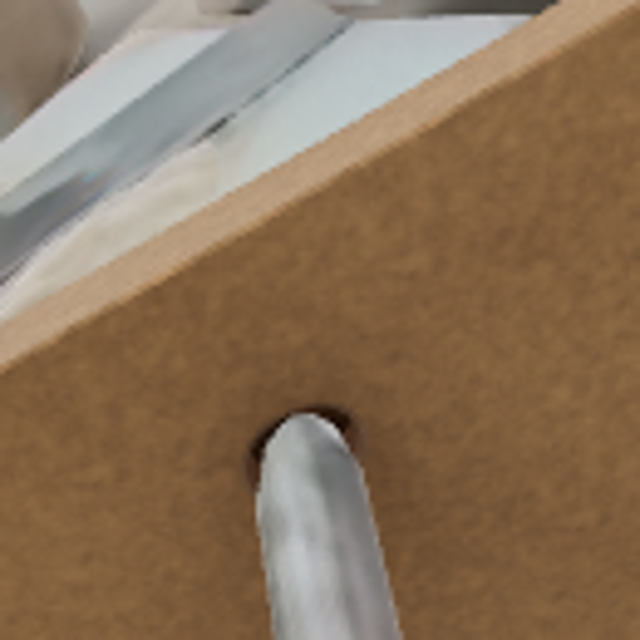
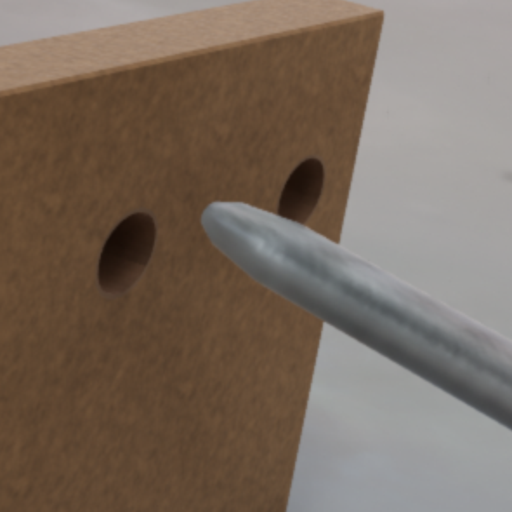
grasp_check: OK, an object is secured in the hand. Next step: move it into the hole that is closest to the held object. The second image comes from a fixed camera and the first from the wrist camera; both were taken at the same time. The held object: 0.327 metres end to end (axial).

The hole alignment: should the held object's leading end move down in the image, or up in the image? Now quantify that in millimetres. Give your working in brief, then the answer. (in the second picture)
Leading end at [210, 213], hole at [126, 253]
Gap along the axis ≈ 12.1 mm
Pushed straight in, it lands at [146, 192]
Its miss has a component of 64.0 px up in the image
Scale that way ≈ 6.15 px/mm
Offset = 64.0 / 6.15 = 10.4 mm
Answer: down, 10.4 mm

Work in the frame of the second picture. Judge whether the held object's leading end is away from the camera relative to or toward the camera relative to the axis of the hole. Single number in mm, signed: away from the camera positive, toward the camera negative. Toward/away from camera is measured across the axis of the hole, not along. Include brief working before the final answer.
The second picture: leading end at [210, 213], hole at [126, 253]
The first picture: leading end at [298, 429], hole at [305, 457]
Let g be the gap along the axis, d the offset away from the second picture's camera, and s the offset downward in the second picture
s ≈ -10.4 mm
In the second picture it looks 10.7 mm out along the axis: 0.89 g + 0.45 d + 0.01 s = 10.7
In the first picture it looks -0.1 mm across the axis (right is positive): 1.0 d + 0.01 s = -0.1
Solving: g = 12.1 mm, d = 0.0 mm
Answer: 0.0

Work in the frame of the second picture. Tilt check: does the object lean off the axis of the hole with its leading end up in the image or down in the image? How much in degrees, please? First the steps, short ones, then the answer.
Leading end at [210, 213]
50 mm back along its center line: [467, 358]
If it were straight, that would be at [492, 304]
The difference has a component of 58.4 px down in the image
At about 6.57 px/mm, that's 58.4 / 6.57 = 8.9 mm
Its rear end leans asin(8.9 / 50) = 10° that way, so its leading end points up in the image
Answer: up, 10°
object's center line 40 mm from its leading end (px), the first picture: [338, 632]
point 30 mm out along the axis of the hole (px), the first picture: [327, 563]
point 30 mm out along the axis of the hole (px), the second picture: [287, 307]
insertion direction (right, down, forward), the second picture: [-0.86, -0.29, 0.42]
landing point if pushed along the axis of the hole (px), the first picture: [290, 391]

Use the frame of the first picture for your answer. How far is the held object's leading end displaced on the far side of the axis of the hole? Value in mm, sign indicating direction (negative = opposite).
-10.4

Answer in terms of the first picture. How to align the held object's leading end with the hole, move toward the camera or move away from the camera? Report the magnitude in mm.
away, 10.4 mm
